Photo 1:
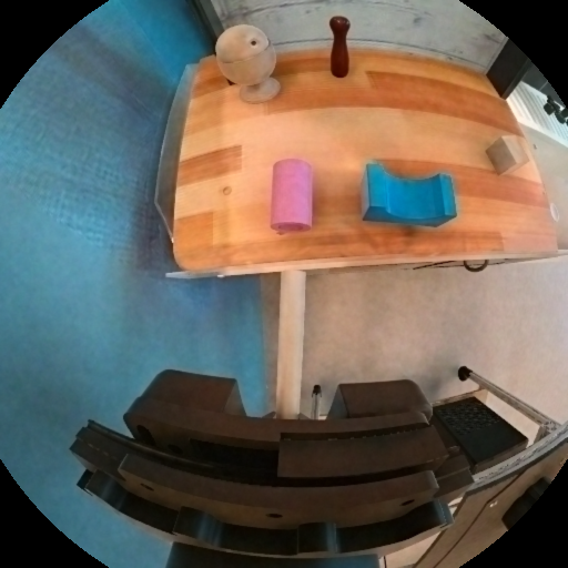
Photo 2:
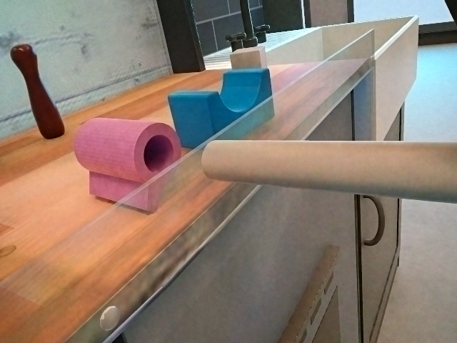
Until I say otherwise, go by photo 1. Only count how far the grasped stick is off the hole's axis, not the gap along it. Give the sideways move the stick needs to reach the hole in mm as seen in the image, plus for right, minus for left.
-2.6 mm
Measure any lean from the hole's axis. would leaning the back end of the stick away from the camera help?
yes
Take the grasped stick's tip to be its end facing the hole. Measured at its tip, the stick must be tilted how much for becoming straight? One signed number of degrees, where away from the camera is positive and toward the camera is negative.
-4°
